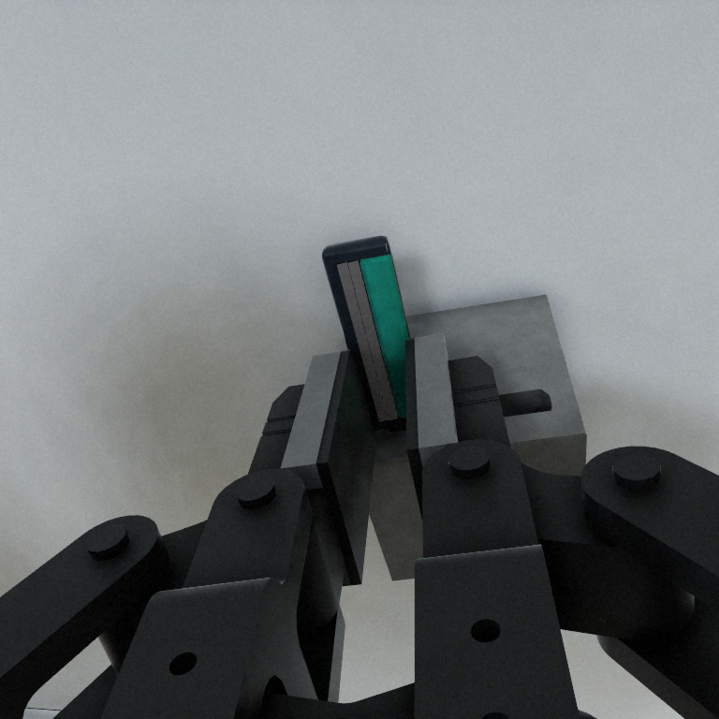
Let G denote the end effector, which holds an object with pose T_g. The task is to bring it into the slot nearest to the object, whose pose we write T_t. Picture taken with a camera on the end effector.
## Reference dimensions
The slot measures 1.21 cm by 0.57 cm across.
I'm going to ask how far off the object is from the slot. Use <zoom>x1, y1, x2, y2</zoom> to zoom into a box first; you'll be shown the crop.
<zoom>230, 210, 510, 490</zoom>
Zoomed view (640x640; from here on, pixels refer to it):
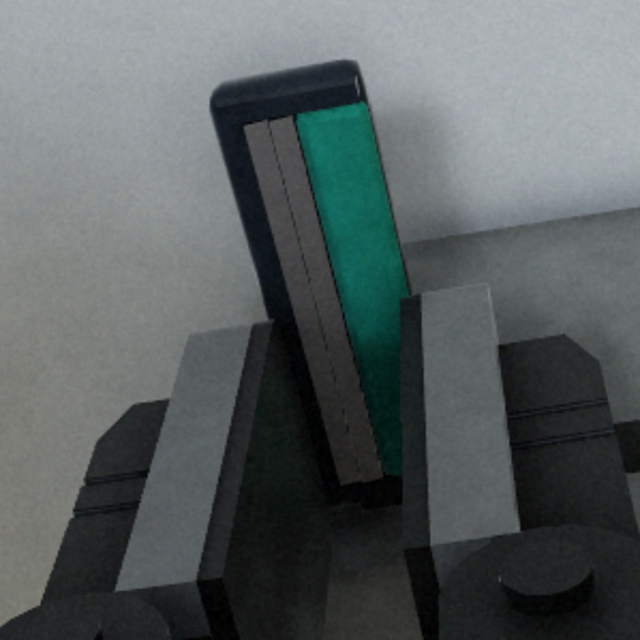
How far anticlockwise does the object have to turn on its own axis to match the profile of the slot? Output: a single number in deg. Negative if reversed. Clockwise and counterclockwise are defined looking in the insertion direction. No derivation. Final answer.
1.9
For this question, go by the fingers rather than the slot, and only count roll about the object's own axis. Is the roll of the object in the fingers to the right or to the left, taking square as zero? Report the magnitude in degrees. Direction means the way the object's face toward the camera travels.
1.4° left
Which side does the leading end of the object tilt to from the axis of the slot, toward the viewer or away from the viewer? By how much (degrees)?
10.0° toward
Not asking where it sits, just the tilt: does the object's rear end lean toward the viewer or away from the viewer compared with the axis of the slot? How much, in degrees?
10.0° away
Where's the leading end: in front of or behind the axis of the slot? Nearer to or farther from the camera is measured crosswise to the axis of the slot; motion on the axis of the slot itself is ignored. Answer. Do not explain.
in front
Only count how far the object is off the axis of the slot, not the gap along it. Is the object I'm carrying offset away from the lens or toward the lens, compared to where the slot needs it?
It's offset toward the lens.
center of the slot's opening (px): (405, 477)
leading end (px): (385, 482)
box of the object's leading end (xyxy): [319, 457, 451, 509]
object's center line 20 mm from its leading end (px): (336, 290)
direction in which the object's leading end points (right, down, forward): [0.22, 0.79, 0.58]
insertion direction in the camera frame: [0.19, 0.68, 0.71]
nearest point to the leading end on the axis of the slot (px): (398, 447)
